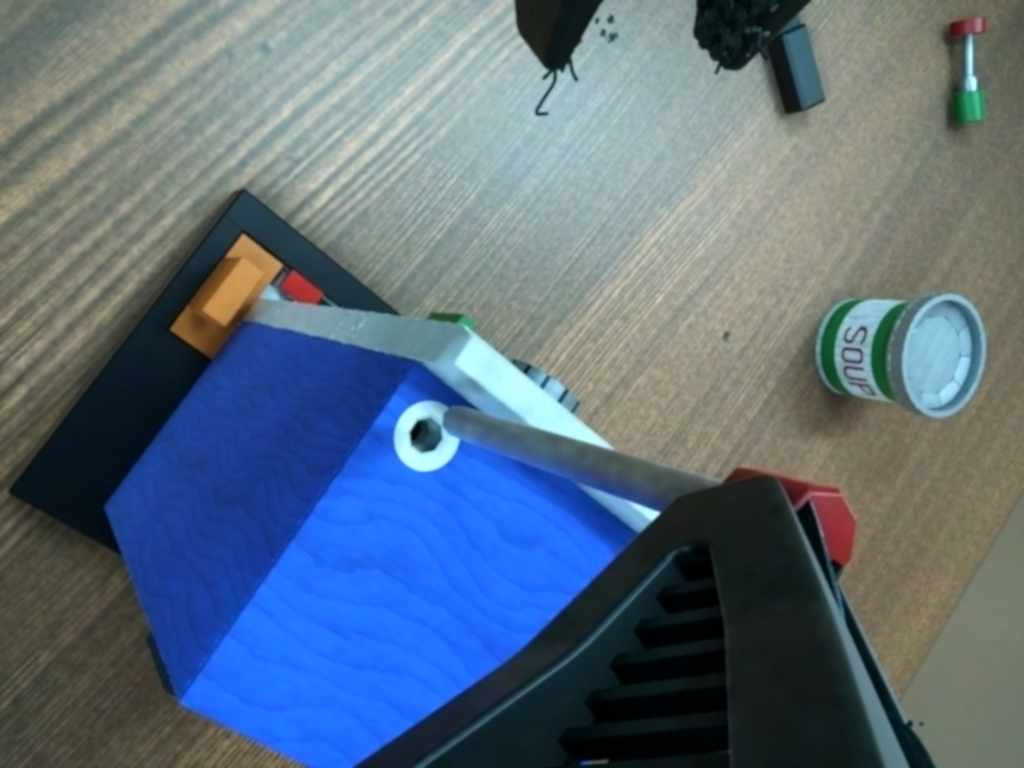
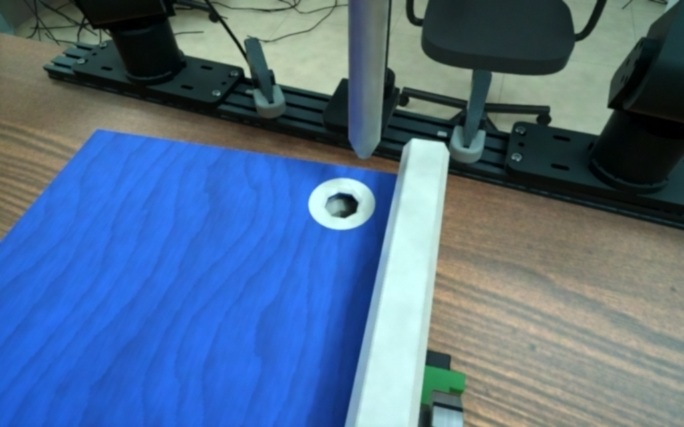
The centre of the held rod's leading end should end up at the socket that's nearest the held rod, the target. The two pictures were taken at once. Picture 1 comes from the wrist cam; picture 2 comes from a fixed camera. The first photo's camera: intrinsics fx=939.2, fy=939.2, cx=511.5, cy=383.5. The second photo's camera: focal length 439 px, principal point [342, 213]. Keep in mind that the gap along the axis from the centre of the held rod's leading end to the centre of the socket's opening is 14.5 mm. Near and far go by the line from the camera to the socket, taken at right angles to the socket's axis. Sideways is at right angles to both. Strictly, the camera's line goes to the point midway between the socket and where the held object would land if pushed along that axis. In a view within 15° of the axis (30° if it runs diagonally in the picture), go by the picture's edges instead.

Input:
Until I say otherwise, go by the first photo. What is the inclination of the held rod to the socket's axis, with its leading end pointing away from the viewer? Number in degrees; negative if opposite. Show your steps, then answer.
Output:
If it were straight, the held rod would be seen about 26° from end-on
It's seen about 23° from end-on
Its rear end leans 26 - 23 = 3° toward the viewer, so its leading end points away from the viewer
=> 3
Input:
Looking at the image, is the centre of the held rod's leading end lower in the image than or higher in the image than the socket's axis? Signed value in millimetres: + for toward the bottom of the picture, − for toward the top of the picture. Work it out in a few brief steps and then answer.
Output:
Leading end at [448, 418], socket at [427, 436]
Gap along the axis ≈ 14.5 mm
Pushed straight in, it lands at [425, 410]
Its miss has a component of 23.4 px toward the top of the picture
Scale that way ≈ 3.95 px/mm
Offset = 23.4 / 3.95 = 5.9 mm
=> -5.9
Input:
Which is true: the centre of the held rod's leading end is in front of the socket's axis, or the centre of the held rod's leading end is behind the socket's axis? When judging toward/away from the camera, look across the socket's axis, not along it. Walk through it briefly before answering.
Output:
The first photo: leading end at [448, 418], socket at [427, 436]
The second photo: leading end at [363, 155], socket at [341, 202]
Let g be the gap along the axis, d the offset away from the first photo's camera, and s the offset downward in the first photo
s ≈ -5.9 mm
In the first photo it looks 3.0 mm out along the axis: 0.42 g + 0.91 d + 0.03 s = 3.0
In the second photo it looks 11.7 mm out along the axis: 0.64 g - 0.77 d = 11.7
Solving: g = 14.5 mm, d = -3.2 mm
=> In front
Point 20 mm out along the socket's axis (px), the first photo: [460, 449]
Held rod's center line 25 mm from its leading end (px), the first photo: [492, 432]
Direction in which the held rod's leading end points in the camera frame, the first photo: [-0.44, -0.09, 0.89]
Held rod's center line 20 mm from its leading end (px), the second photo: [365, 85]
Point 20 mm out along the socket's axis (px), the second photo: [340, 148]
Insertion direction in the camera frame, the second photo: [0.02, 0.62, 0.79]
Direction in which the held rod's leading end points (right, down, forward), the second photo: [0.02, 0.65, 0.76]
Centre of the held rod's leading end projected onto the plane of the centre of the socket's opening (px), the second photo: [363, 193]
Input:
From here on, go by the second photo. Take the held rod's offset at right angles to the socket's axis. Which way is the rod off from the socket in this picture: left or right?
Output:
right
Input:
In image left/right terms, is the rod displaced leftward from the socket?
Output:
No
